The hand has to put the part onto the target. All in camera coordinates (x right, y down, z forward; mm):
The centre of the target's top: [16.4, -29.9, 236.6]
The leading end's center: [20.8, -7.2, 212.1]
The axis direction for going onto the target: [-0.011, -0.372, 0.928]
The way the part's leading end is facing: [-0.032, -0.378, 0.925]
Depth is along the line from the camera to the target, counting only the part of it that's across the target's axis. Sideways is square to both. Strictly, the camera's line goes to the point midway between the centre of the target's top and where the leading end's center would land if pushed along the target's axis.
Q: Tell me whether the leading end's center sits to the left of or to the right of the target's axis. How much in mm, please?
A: 0.2 mm right

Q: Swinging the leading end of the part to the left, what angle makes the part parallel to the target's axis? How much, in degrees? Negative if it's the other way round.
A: -1.0

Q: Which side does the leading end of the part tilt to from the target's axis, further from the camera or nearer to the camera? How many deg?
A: 0.7° nearer

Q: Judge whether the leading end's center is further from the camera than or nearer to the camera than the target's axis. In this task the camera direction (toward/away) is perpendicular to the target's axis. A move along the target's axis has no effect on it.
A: Further
